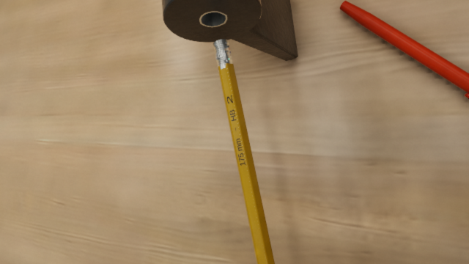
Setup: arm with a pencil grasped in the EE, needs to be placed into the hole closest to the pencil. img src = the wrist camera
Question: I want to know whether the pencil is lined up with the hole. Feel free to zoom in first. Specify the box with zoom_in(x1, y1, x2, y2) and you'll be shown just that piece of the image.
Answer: zoom_in(140, 0, 270, 130)
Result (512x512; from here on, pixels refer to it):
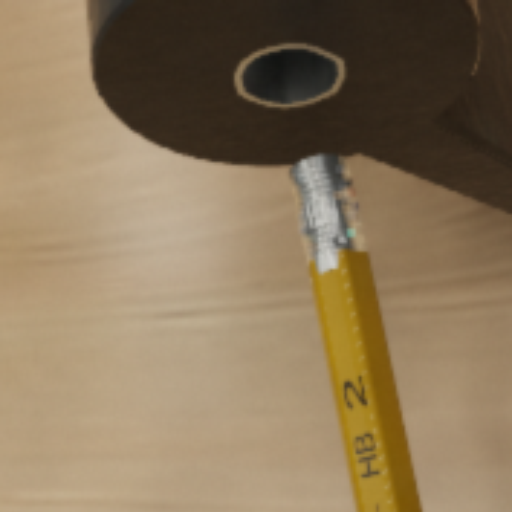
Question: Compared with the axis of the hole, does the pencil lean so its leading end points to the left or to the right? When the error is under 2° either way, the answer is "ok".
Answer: Left
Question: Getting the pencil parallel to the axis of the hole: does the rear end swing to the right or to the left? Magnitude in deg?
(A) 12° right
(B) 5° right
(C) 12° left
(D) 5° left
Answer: D
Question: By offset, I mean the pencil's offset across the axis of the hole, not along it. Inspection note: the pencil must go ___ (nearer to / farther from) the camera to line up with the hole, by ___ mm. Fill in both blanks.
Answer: Nearer to, 5.4 mm
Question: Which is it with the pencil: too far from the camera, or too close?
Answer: Too far from the camera, 5.4 mm.
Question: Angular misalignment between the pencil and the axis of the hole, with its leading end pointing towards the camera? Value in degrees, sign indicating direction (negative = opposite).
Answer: 0
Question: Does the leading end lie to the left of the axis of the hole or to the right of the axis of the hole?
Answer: Right
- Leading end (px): (318, 169)
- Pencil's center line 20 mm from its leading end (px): (350, 324)
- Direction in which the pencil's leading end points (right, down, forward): [-0.20, -0.97, 0.13]
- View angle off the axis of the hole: 60°
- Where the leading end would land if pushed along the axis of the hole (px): (310, 99)
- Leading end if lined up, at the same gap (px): (297, 150)
